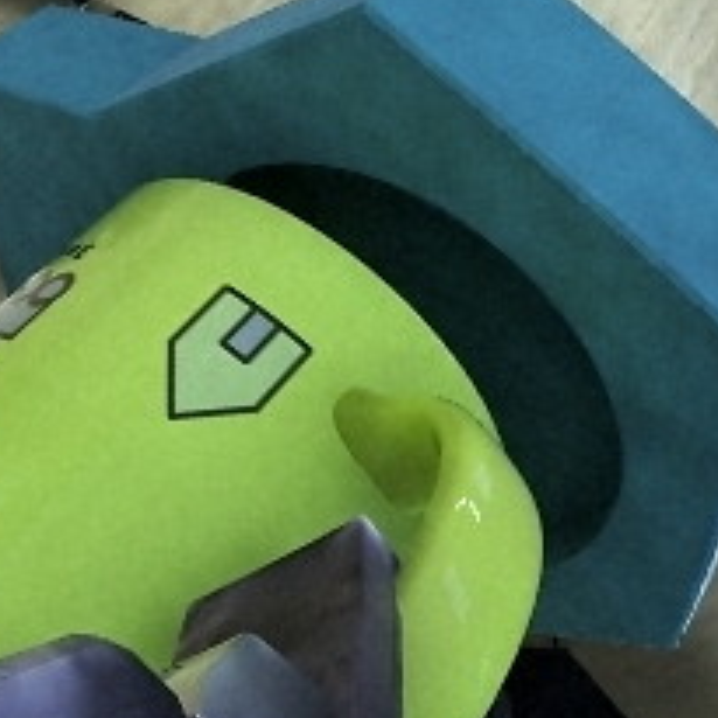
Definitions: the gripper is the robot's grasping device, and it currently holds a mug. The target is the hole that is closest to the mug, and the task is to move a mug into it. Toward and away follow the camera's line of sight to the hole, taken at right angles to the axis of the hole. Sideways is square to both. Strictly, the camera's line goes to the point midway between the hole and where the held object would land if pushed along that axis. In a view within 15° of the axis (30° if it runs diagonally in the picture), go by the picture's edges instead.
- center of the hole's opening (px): (377, 392)
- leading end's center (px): (298, 376)
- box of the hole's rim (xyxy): [176, 162, 620, 573]
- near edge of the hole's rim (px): (508, 256)
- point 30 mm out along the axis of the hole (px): (273, 512)
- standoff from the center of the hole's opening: 5.5 mm
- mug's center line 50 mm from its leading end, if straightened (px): (101, 579)
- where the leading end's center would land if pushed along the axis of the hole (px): (317, 356)
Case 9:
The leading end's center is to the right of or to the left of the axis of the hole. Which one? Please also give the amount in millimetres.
left, 11.8 mm
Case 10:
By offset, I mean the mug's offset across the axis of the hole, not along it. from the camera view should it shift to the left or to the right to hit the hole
to the right
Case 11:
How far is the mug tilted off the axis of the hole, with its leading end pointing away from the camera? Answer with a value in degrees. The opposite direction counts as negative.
-8
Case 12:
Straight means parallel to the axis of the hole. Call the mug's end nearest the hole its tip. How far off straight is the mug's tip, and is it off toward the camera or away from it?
8°, toward the camera
